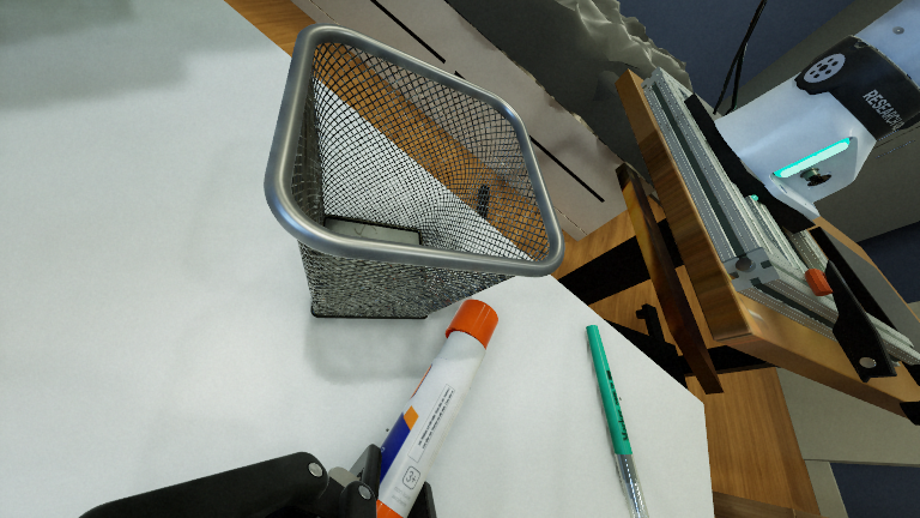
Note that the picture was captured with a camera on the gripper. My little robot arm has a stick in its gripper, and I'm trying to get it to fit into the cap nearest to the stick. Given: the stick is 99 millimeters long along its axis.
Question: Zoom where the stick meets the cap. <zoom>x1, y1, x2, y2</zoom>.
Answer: <zoom>300, 258, 560, 518</zoom>
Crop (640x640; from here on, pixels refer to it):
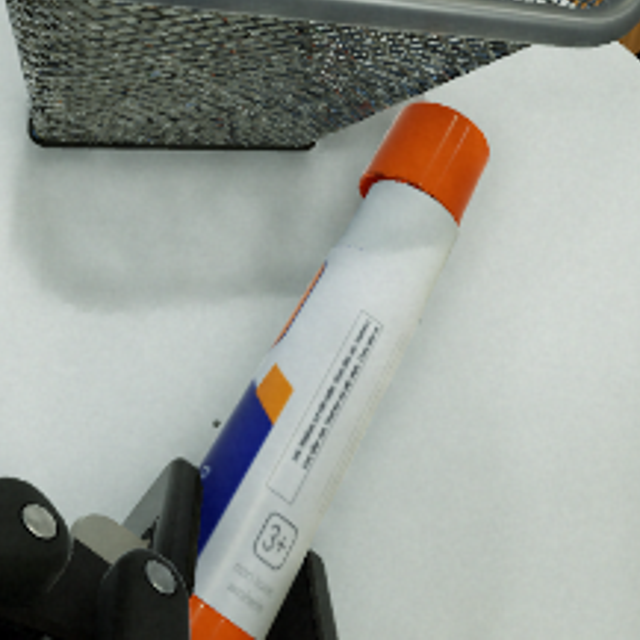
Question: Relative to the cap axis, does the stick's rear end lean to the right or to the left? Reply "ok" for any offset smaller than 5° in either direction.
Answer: ok
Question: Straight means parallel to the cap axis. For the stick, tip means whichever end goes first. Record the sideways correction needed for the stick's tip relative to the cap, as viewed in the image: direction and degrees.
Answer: Left, 2°
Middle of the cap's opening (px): (405, 208)
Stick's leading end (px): (413, 213)
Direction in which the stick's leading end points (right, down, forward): [0.46, -0.62, 0.63]
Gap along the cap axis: 0.6 mm
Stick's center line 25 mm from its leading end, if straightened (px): (367, 303)
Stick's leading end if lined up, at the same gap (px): (404, 210)
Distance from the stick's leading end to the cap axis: 2.4 mm
